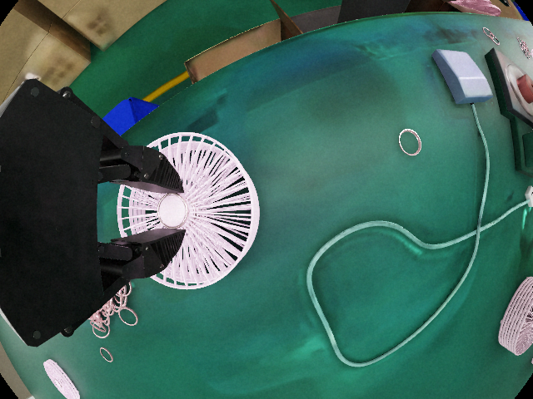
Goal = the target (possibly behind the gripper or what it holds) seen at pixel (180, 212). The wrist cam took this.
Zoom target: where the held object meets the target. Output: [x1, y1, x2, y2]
[90, 100, 300, 310]
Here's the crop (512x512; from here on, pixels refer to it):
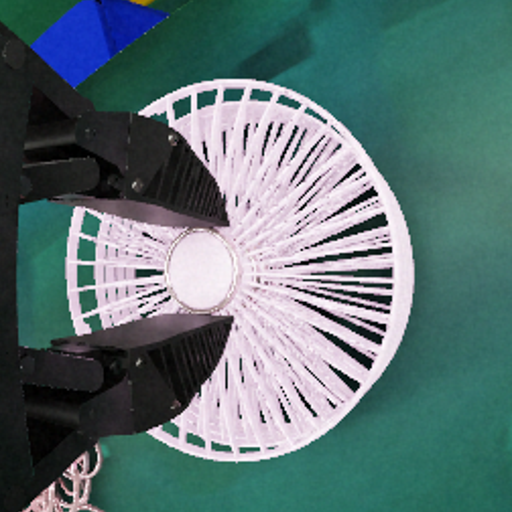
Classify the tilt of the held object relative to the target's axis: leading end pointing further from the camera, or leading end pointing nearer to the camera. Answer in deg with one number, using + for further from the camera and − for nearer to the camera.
0
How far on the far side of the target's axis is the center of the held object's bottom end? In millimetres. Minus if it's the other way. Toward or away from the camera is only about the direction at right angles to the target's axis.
-2.5
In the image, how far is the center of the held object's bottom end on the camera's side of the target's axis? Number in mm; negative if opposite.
+2.5
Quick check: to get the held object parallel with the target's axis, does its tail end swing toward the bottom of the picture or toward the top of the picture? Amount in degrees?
Down, 1°
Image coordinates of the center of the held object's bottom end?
(215, 270)
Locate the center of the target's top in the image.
(221, 275)
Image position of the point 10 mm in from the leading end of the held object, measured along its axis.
(202, 270)
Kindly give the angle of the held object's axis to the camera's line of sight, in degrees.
29°
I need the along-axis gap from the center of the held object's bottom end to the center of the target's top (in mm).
9.2 mm
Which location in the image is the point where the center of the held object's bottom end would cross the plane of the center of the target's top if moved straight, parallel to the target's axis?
(226, 270)
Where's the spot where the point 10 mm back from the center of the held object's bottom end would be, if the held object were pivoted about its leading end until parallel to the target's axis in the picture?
(201, 271)
